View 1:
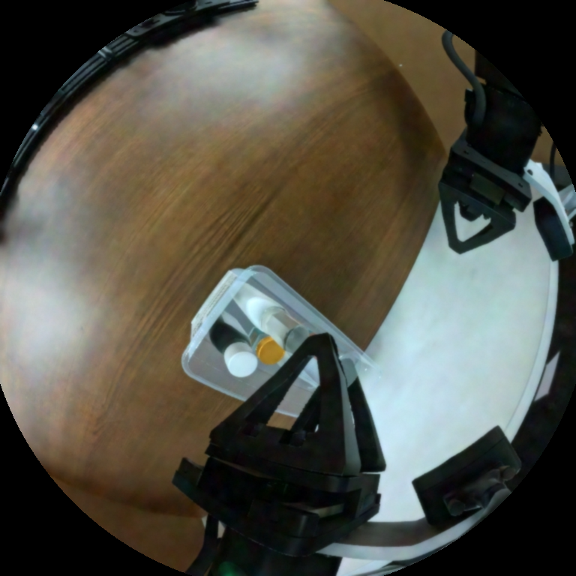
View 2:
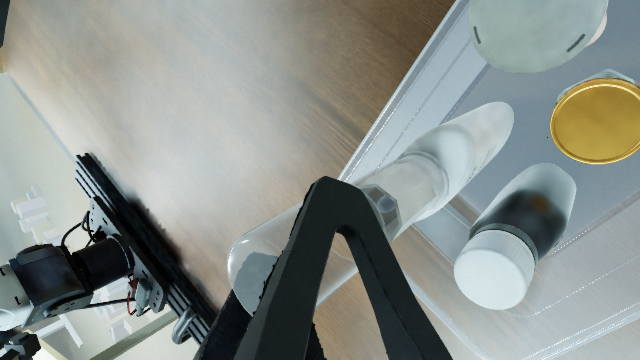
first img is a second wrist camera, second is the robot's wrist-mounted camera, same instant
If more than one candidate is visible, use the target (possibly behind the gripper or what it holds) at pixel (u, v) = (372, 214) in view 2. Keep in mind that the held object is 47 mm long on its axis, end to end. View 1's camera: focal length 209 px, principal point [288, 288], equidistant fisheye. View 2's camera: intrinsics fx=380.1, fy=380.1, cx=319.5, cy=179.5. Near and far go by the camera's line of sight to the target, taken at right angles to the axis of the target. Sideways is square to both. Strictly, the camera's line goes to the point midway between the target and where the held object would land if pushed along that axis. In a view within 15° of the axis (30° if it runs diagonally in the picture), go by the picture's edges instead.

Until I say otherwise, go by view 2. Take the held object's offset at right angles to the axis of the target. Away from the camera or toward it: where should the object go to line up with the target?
Toward it
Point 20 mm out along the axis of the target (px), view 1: [309, 350]
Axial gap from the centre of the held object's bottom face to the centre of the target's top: 12.0 mm
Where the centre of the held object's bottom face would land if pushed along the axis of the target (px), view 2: [363, 212]

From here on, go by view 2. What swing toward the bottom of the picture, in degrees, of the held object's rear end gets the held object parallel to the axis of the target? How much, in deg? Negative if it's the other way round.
-1

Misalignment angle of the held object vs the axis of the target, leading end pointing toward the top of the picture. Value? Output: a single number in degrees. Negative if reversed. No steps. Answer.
1
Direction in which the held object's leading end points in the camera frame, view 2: [0.58, -0.29, 0.76]
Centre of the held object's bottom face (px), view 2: [347, 223]
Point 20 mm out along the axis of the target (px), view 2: [344, 233]
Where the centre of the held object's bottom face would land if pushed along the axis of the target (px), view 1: [296, 335]
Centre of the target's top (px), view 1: [296, 339]
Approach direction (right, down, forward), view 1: [-0.45, -0.21, 0.87]
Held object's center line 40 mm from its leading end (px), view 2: [275, 274]

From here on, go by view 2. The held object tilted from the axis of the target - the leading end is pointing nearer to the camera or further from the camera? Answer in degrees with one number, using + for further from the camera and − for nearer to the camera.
0
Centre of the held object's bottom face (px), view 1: [304, 341]
